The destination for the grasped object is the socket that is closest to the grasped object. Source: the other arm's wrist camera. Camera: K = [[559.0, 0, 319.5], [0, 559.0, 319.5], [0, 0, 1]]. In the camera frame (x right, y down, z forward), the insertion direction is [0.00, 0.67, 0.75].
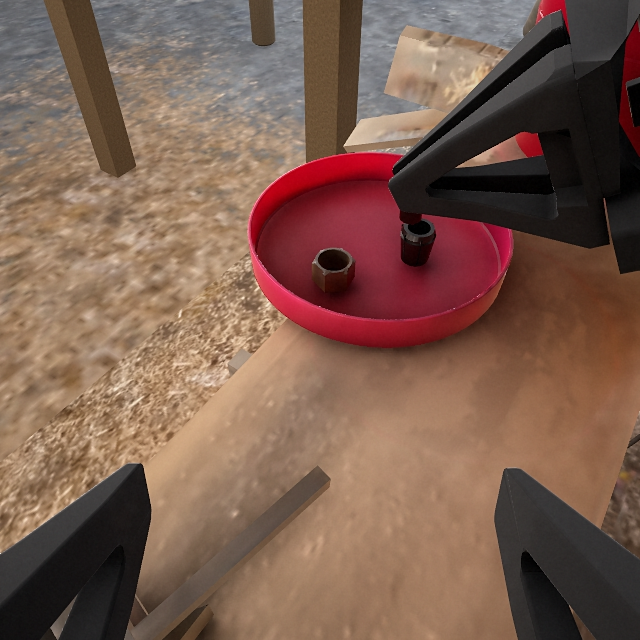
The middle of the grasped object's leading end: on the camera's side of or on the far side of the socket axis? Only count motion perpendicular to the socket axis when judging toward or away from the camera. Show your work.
Bottom at [410, 218], socket at [419, 227]
Gap along the axis ≈ 6.3 mm
Pushed straight in, it lands at [408, 229]
Its miss has a component of 3.5 px towards the camera
Scale that way ≈ 1.43 px/mm
Offset = 3.5 / 1.43 = 2.4 mm
Answer: camera's side

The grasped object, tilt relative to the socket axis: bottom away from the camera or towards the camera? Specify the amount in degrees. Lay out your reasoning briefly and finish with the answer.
If it were straight, the grasped object would be seen about 53° from end-on
It's seen about 53° from end-on
Its upper end leans 53 - 53 = 0°
Answer: 0°

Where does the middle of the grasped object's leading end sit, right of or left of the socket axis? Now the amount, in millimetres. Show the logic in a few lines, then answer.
Bottom at [410, 218], socket at [419, 227]
Gap along the axis ≈ 6.3 mm
Pushed straight in, it lands at [408, 229]
Its miss has a component of 10.0 px left
Scale that way ≈ 2.29 px/mm
Offset = 10.0 / 2.29 = 4.4 mm
Answer: 4.4 mm left
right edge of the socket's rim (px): [430, 228]
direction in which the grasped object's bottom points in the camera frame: [0.06, 0.68, 0.73]
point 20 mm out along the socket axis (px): [425, 189]
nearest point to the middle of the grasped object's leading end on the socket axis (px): [421, 215]
